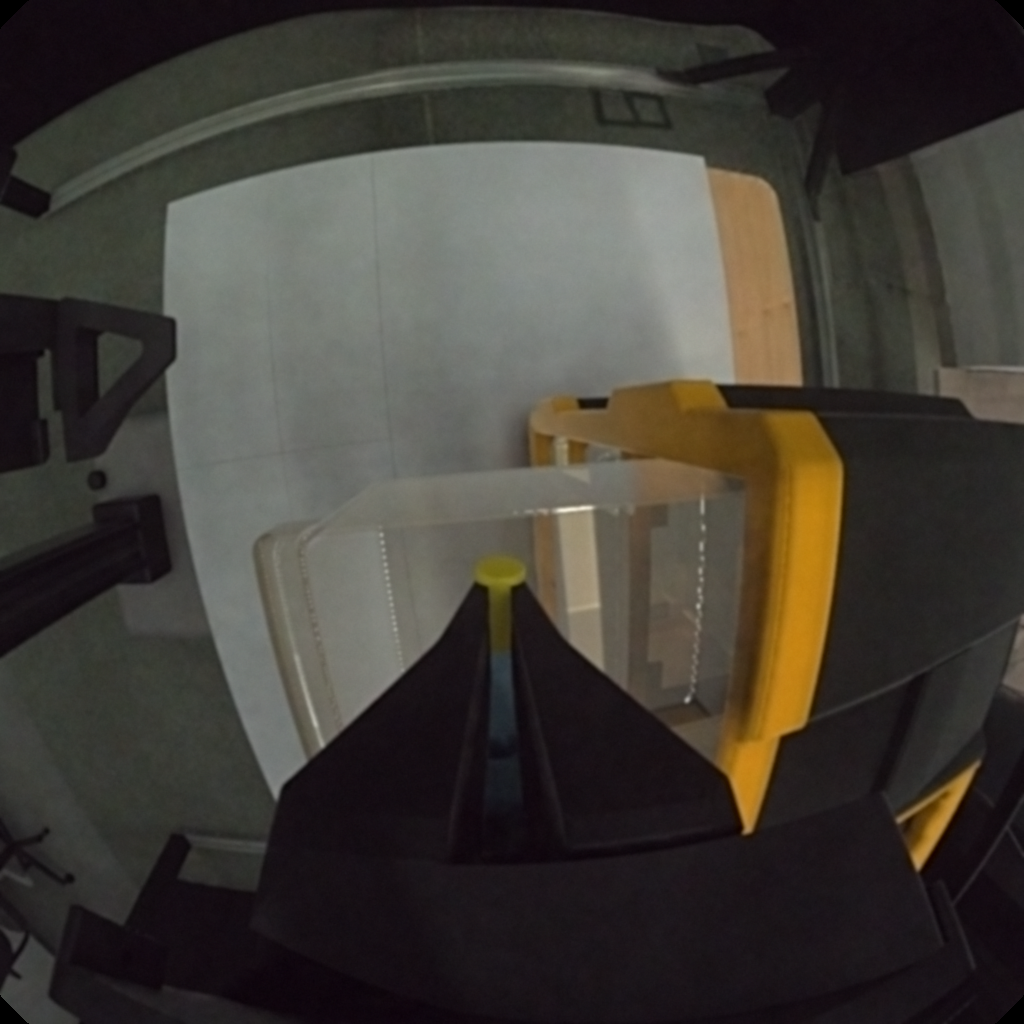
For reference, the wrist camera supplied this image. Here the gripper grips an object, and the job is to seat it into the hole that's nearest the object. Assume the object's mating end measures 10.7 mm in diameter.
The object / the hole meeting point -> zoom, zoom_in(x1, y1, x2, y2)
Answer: zoom_in(320, 500, 660, 840)
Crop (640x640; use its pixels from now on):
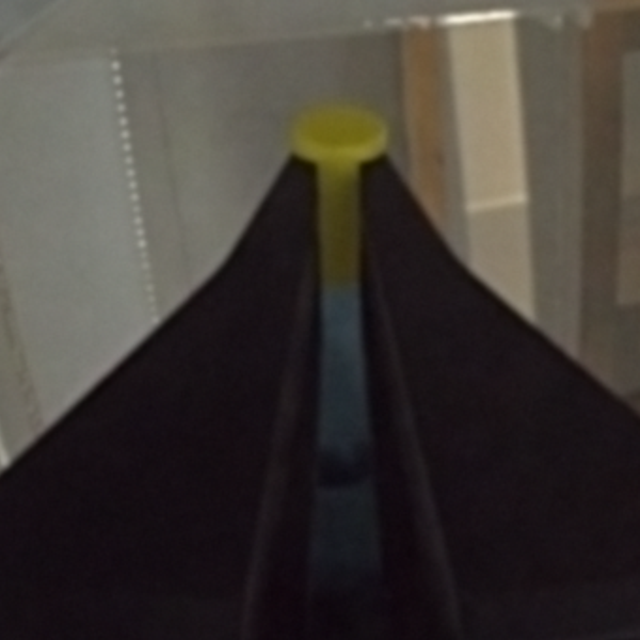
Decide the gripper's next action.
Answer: Tilt the object's back end 4° left and 10° to the far side, pivoting on its leading end. Move the object 2 mm left and 9 mm to the near side. Then guide it straight in.
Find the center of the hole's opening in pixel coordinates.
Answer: [335, 461]
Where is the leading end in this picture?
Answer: [334, 282]
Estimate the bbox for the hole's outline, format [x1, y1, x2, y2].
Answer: [292, 436, 377, 489]
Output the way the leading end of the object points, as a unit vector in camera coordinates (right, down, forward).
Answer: [-0.03, 0.93, 0.37]
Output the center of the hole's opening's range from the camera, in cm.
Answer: 13.0 cm
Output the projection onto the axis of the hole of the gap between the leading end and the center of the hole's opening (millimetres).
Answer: 24 mm
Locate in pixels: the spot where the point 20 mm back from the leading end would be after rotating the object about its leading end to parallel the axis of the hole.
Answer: [326, 142]
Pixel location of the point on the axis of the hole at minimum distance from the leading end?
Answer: [324, 314]
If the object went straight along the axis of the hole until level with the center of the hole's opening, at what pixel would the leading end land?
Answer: [343, 424]
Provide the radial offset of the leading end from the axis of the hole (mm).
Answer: 9 mm
